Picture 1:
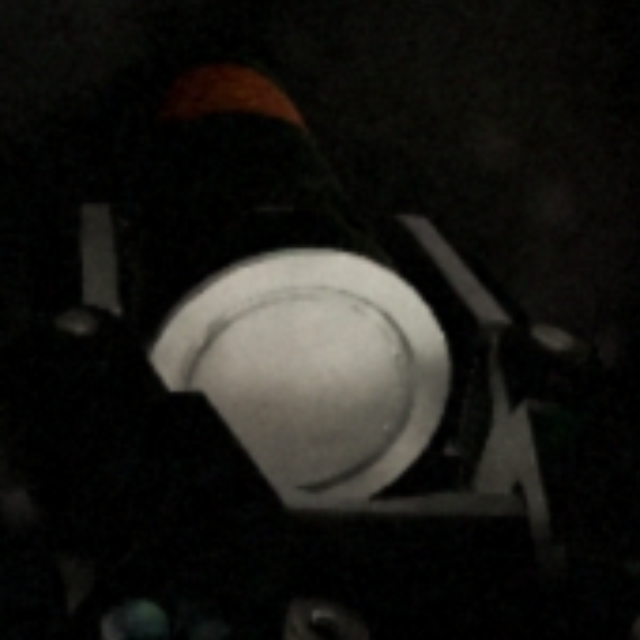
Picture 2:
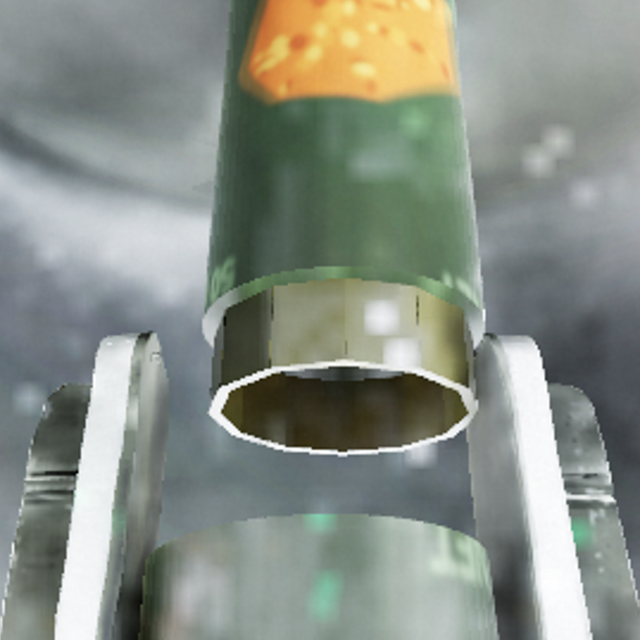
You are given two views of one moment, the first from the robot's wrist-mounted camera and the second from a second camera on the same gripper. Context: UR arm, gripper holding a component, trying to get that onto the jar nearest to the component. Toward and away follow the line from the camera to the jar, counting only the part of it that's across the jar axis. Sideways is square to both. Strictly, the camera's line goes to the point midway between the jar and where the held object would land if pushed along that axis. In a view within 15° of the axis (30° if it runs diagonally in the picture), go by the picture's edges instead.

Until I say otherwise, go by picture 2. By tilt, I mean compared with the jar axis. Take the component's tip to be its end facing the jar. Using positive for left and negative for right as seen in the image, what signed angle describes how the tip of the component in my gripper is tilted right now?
2°
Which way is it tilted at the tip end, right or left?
left
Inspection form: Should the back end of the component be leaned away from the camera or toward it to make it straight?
The back end should be leaned 4° away from the camera.
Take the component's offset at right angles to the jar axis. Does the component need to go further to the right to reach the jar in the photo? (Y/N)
Y
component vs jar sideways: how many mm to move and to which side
3.2 mm, right
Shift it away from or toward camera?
Away
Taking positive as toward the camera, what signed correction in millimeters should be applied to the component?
-6.2 mm
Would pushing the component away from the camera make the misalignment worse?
No
